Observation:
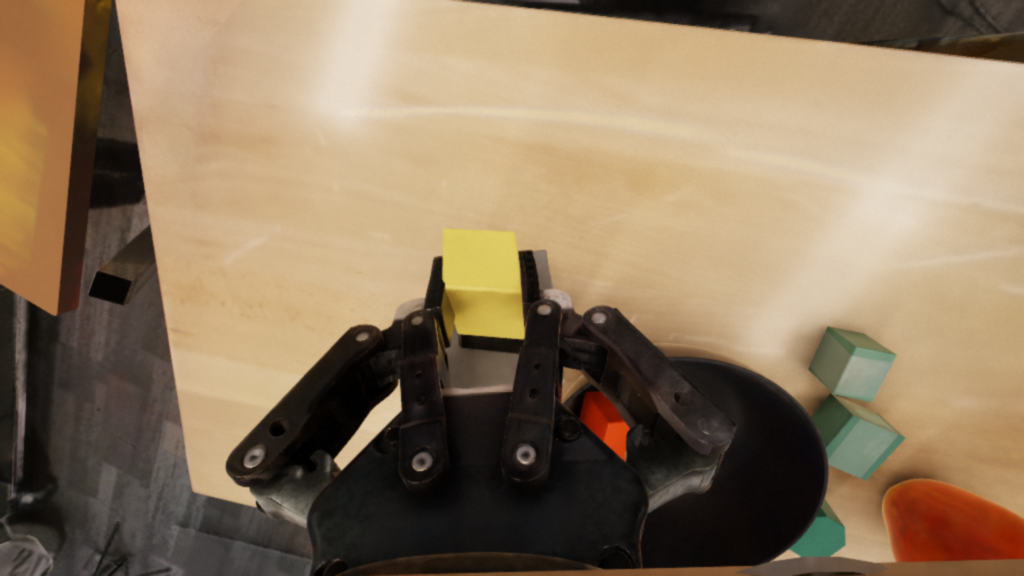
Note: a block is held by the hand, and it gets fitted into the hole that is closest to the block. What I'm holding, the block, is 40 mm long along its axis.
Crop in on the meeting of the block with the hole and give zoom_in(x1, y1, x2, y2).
zoom_in(410, 260, 570, 420)
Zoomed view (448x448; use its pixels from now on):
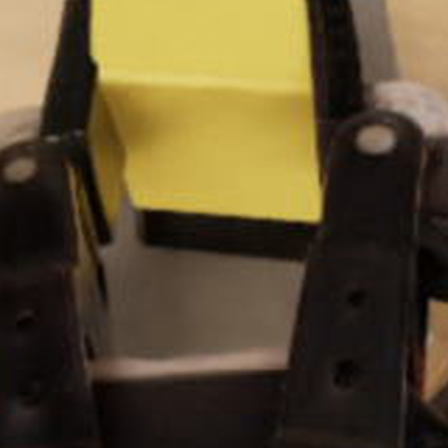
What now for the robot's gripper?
Tilt the block's tail end 11° to the near side, pivoting on its leading end. Shift the block 3.4 mm to the near side. Then push it straight in.
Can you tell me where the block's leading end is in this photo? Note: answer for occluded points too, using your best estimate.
(221, 135)
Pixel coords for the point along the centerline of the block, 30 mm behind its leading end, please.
(204, 33)
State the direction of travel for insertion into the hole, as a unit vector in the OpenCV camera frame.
[0.01, 0.41, 0.91]
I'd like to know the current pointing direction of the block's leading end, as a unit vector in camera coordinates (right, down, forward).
[0.05, 0.57, 0.82]
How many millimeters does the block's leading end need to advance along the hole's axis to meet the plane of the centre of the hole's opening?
4.2 mm
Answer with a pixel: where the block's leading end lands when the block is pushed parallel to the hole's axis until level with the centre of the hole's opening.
(223, 143)
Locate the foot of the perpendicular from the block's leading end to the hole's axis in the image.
(227, 152)
